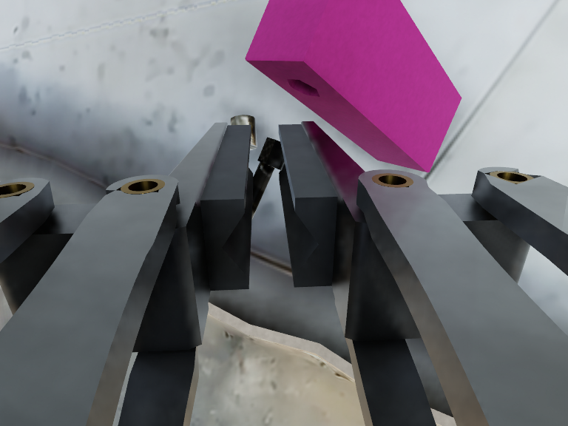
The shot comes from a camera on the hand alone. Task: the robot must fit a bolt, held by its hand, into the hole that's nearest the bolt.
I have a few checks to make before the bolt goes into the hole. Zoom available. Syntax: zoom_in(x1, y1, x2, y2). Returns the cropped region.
zoom_in(170, 30, 380, 240)
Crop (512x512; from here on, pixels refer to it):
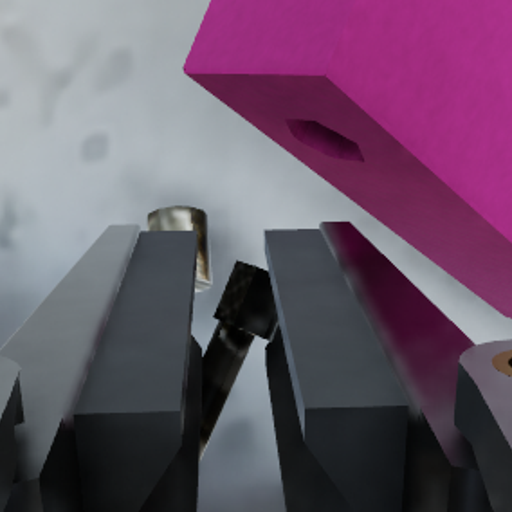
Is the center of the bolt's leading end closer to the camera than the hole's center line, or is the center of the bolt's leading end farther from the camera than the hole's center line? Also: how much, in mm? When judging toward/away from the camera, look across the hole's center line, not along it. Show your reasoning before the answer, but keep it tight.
Leading end at (266, 272), hole at (325, 140)
Gap along the axis ≈ 20.3 mm
Pushed straight in, it lands at (324, 135)
Its miss has a component of 4.3 px closer to the camera
Scale that way ≈ 2.21 px/mm
Offset = 4.3 / 2.21 = 1.9 mm
=> 1.9 mm closer
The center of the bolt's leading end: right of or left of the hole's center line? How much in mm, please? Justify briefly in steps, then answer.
Leading end at (266, 272), hole at (325, 140)
Gap along the axis ≈ 20.3 mm
Pushed straight in, it lands at (324, 135)
Its miss has a component of 2.4 px left
Scale that way ≈ 7.27 px/mm
Offset = 2.4 / 7.27 = 0.3 mm
=> 0.3 mm left
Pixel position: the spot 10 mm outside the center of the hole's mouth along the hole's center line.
(297, 207)
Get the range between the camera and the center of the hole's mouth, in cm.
13.0 cm
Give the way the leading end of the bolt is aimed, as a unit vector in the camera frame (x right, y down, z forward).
[0.40, -0.91, -0.08]
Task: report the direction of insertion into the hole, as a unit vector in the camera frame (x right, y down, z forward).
[0.39, -0.92, -0.03]
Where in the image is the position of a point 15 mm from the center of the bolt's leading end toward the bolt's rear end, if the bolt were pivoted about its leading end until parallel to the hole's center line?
(224, 373)
